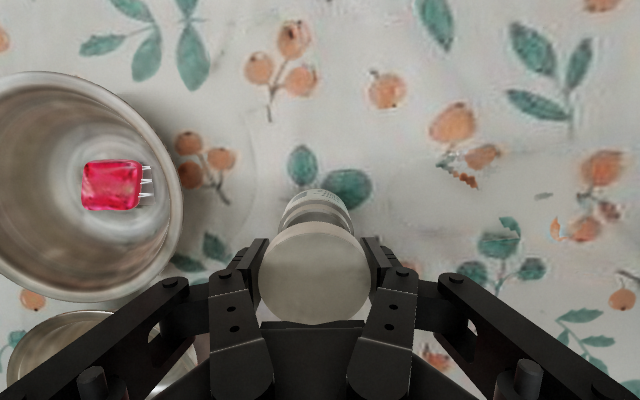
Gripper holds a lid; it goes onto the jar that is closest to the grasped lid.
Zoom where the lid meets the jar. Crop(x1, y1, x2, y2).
crop(210, 150, 400, 340)
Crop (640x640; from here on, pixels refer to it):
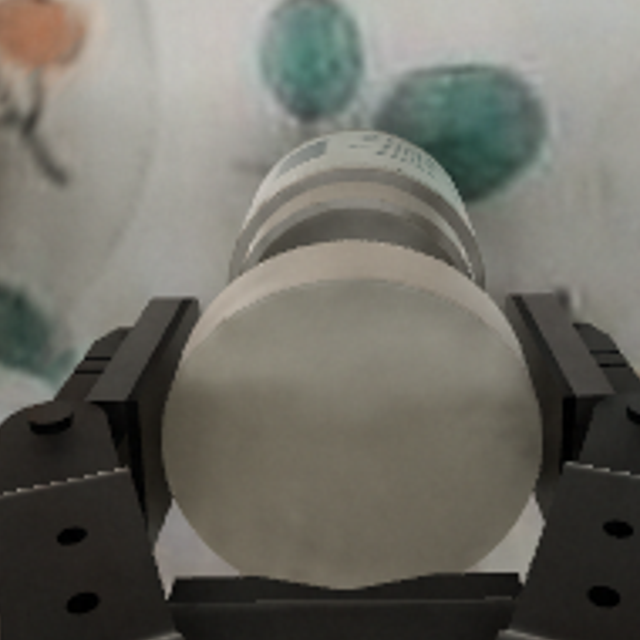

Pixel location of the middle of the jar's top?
(355, 316)

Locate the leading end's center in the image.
(353, 402)

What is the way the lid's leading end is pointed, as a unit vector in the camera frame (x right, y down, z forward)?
[-0.01, -0.31, 0.95]

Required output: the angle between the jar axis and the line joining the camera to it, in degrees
22 degrees

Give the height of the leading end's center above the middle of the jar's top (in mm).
28.4 mm

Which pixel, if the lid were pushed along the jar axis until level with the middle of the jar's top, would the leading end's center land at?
(355, 325)

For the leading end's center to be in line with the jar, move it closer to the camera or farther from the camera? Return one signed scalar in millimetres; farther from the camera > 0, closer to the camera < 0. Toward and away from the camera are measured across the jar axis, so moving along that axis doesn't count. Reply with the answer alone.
-1.7

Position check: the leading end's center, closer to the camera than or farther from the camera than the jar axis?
farther
